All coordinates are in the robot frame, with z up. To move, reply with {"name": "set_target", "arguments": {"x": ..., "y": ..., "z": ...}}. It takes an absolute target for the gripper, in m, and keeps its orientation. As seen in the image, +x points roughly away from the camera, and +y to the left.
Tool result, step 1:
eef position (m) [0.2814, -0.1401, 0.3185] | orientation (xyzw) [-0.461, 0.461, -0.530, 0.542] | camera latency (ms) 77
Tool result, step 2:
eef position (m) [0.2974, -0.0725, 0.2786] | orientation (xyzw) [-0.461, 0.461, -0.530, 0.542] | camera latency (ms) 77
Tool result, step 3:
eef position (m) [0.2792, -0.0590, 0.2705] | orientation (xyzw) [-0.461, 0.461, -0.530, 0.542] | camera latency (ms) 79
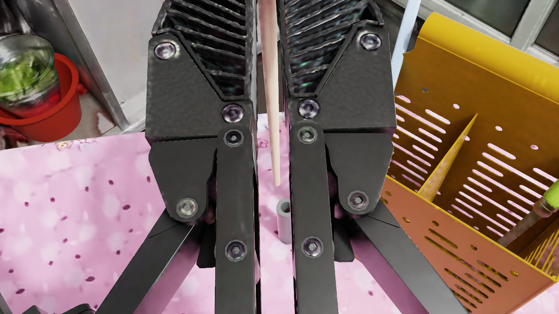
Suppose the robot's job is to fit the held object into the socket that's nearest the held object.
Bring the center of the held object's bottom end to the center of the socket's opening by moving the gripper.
{"name": "set_target", "arguments": {"x": 0.2774, "y": -0.0650, "z": 0.2395}}
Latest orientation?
[-0.461, 0.461, -0.530, 0.542]
